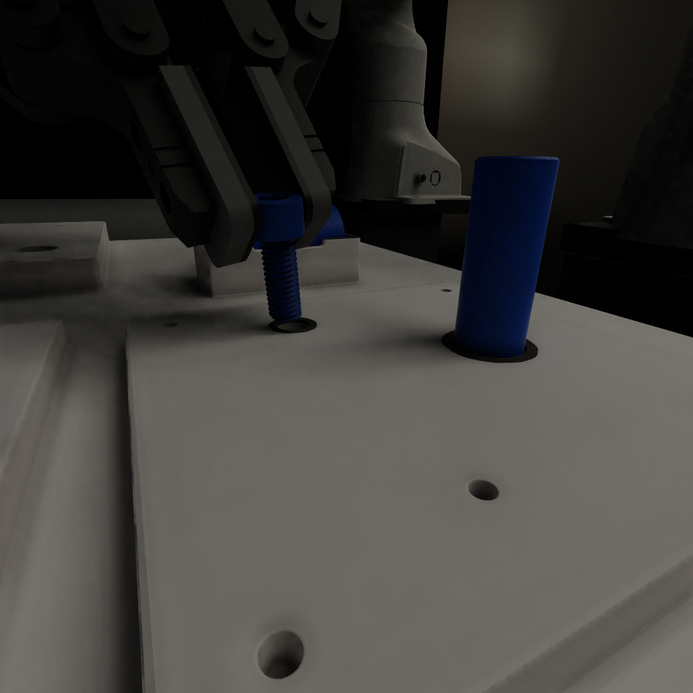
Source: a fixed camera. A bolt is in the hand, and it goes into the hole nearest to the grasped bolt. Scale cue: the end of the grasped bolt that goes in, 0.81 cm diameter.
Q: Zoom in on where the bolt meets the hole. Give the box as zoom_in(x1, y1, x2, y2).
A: zoom_in(180, 180, 380, 380)
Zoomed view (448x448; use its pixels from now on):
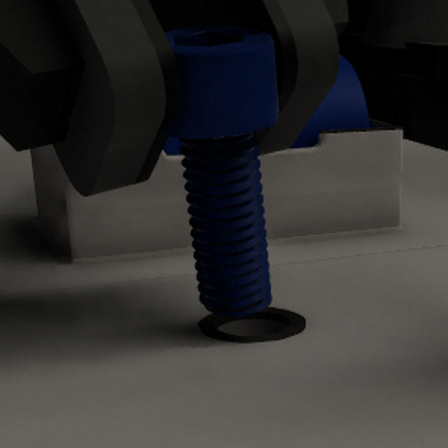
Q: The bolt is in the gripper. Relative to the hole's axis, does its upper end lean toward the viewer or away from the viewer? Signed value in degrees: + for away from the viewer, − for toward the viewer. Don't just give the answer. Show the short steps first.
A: If it were straight, the bolt would be seen about 72° from end-on
It's seen about 64° from end-on
Its upper end leans 72 - 64 = 8° toward the viewer, so its bottom points away from the viewer
So: -8
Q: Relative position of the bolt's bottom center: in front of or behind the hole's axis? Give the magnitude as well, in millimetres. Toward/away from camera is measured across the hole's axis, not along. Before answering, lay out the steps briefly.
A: Bottom at (236, 300), hole at (253, 323)
Gap along the axis ≈ 3.8 mm
Pushed straight in, it lands at (237, 331)
Its miss has a component of 8.0 px toward the viewer
Scale that way ≈ 2.85 px/mm
Offset = 8.0 / 2.85 = 2.8 mm
So: 2.8 mm in front
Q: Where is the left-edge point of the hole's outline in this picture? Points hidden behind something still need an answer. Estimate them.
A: (214, 324)
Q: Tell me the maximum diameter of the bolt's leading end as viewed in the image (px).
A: 73
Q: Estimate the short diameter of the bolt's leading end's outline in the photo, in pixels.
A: 32
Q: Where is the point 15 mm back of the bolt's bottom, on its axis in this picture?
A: (222, 171)
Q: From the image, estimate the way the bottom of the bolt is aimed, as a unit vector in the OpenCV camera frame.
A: [0.02, 0.86, 0.52]
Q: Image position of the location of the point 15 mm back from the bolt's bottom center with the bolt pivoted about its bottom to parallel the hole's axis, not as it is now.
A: (230, 166)
